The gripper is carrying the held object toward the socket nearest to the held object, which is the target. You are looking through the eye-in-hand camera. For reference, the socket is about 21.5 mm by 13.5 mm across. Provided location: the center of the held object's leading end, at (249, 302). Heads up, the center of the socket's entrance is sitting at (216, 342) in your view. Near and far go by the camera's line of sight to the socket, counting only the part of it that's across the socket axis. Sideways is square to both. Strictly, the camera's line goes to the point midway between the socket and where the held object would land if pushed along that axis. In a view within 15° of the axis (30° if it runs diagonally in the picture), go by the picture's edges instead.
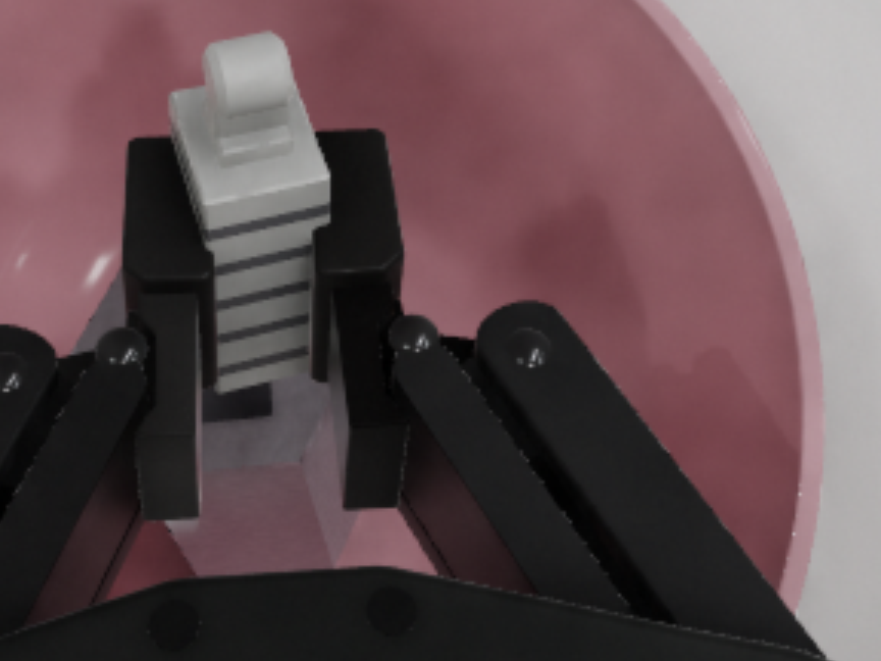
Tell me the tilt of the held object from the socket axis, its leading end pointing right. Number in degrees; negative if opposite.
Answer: -10
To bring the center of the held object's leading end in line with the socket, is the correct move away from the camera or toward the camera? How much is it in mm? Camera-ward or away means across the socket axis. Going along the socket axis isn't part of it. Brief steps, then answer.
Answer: Leading end at (249, 302), socket at (216, 342)
Gap along the axis ≈ 36.2 mm
Pushed straight in, it lands at (287, 423)
Its miss has a component of 101.0 px toward the camera
Scale that way ≈ 7.36 px/mm
Offset = 101.0 / 7.36 = 13.7 mm
Answer: Away, 13.7 mm
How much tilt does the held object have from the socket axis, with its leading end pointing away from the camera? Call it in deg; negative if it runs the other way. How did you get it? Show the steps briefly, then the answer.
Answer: Leading end at (249, 302)
30 mm back along its center line: (248, 118)
If it were straight, that would be at (205, 163)
The difference has a component of 31.6 px away from the camera
At about 9.36 px/mm, that's 31.6 / 9.36 = 3.4 mm
Its back end leans asin(3.4 / 30) = 7° that way, so its leading end points toward the camera
Answer: -7
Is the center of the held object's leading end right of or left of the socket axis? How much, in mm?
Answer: Right, 5.1 mm
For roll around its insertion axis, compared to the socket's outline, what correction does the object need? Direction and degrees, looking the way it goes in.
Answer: Clockwise 13°
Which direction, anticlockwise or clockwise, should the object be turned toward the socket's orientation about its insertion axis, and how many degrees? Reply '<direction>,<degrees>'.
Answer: clockwise,13
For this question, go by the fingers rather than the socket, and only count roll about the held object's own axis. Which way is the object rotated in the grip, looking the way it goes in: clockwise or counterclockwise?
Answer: counterclockwise
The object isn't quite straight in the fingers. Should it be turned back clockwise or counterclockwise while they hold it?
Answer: It should be turned back clockwise, 13 degrees.
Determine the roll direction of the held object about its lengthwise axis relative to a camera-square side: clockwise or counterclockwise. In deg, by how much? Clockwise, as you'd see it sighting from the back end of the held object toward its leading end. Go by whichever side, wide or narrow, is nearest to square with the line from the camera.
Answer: Counterclockwise, 14 degrees
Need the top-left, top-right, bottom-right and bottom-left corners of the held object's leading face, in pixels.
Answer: (172, 240), (278, 217), (330, 367), (216, 395)
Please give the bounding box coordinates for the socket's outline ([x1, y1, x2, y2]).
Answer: [163, 261, 272, 427]
